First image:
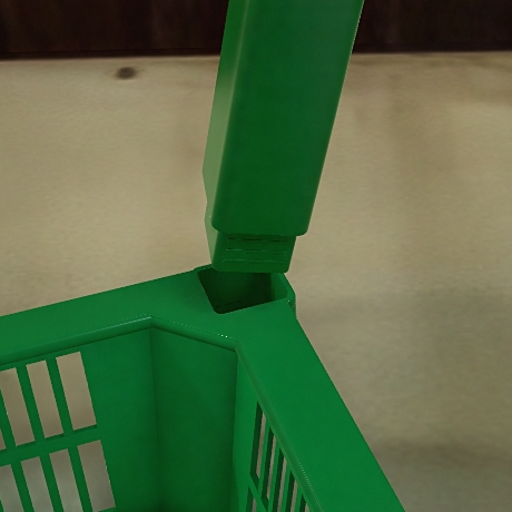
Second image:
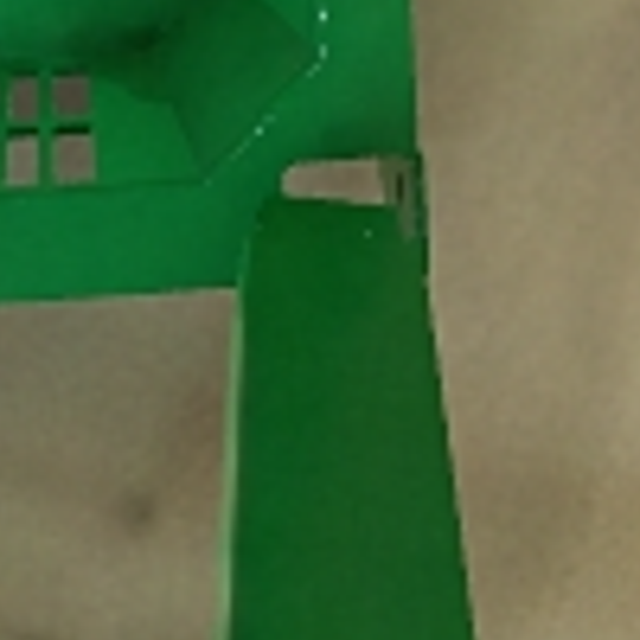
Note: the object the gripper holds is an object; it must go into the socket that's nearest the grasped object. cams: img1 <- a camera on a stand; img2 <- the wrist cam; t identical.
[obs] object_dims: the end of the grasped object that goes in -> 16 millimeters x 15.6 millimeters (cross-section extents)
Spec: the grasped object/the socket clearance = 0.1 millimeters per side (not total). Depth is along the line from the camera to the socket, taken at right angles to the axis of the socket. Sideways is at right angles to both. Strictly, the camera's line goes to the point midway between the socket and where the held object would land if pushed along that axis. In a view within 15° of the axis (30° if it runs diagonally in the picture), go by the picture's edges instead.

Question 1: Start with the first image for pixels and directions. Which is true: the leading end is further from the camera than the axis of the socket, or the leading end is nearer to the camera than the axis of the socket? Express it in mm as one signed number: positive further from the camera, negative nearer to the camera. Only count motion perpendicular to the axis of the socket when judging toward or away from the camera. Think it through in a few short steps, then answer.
The first image: leading end at (246, 247), socket at (242, 283)
The second image: leading end at (320, 258), socket at (350, 223)
Let g be the gap along the axis, d the offset away from the first image's camera, and s the offset to the right in the first image
s ≈ 1.5 mm
In the first image it looks 7.1 mm out along the axis: 0.79 g + 0.61 d = 7.1
In the second image it looks -5.0 mm across the axis (right is positive): 0.77 d - 0.64 s = -5.0
Solving: g = 13.0 mm, d = -5.2 mm
=> -5.2
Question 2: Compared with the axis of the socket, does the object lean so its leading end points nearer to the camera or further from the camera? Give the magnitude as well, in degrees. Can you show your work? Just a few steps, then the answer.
If it were straight, the object would be seen about 54° from end-on
It's seen about 51° from end-on
Its tail end leans 54 - 51 = 3° nearer to the camera, so its leading end points further from the camera
=> 3° further
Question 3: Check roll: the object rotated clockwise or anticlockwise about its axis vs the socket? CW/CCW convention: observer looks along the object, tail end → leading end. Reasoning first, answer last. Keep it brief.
Across its leading end, its midline runs from (208, 246) to (283, 249)
Matched to the socket, that would run from (209, 250) to (282, 244)
So it's rolled about 10° clockwise
=> Clockwise
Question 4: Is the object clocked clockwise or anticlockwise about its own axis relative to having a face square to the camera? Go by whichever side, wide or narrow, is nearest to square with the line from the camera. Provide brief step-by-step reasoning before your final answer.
Across its leading end, its midline runs from (208, 246) to (283, 249)
Square to the camera, that would run from (208, 239) to (284, 255)
So it's rolled about 15° anticlockwise
=> Anticlockwise
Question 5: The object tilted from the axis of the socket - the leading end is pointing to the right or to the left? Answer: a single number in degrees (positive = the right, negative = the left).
-13
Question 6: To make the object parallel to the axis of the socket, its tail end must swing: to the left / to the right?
Left
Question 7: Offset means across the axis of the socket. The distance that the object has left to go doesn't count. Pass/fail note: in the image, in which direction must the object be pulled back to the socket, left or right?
Left
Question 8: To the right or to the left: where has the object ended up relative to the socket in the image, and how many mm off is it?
To the right, 1.5 mm
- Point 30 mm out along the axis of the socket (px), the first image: (231, 162)
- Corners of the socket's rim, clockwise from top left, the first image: (195, 270), (266, 253), (290, 296), (216, 315)
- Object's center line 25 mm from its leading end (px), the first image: (266, 145)
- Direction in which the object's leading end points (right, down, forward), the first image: [-0.20, 0.72, 0.66]
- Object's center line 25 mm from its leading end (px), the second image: (324, 369)
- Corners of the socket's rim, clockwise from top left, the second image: (281, 165), (413, 154), (418, 280), (288, 292)
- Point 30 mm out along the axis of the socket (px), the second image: (390, 295)
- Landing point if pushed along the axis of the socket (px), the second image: (307, 229)
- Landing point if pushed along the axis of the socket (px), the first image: (250, 297)
